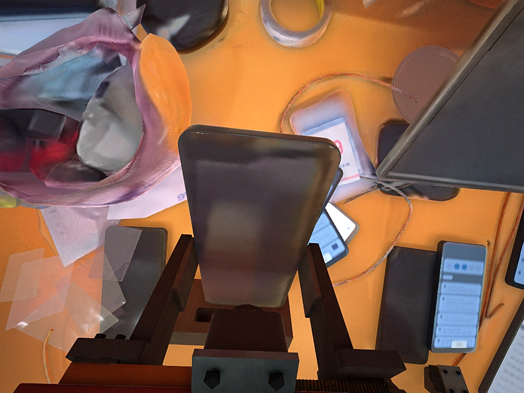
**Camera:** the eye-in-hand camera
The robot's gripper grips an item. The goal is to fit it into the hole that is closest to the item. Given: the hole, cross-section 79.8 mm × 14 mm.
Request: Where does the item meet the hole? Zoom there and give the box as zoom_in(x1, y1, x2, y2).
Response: zoom_in(130, 60, 420, 350)
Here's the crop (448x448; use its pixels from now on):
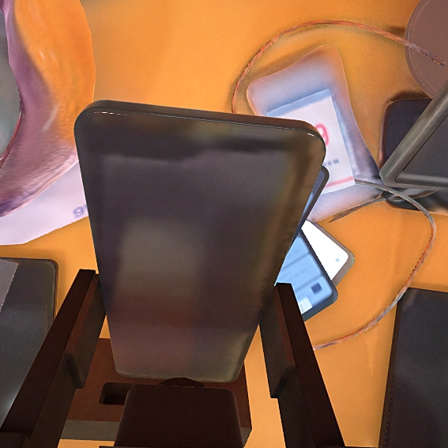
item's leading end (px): x=177, y=373
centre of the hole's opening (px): x=161, y=395
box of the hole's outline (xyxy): [98, 381, 220, 409]
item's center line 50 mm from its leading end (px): x=181, y=332
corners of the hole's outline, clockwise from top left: x=104, y=381, x=219, y=388, x=220, y=409, x=98, y=403
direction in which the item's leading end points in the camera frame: [-0.10, 0.77, 0.63]
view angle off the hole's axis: 26 deg
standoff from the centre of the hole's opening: 25 mm
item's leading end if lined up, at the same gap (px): x=162, y=375
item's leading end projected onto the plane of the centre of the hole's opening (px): x=174, y=393

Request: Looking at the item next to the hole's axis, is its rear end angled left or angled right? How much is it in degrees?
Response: left, 1 deg

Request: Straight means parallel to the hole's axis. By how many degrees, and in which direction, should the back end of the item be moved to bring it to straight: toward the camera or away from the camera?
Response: 6°, away from the camera

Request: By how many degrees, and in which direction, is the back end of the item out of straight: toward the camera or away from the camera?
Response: 6°, toward the camera

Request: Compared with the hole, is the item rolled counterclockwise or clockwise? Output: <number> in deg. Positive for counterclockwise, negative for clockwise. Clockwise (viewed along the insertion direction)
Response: 0
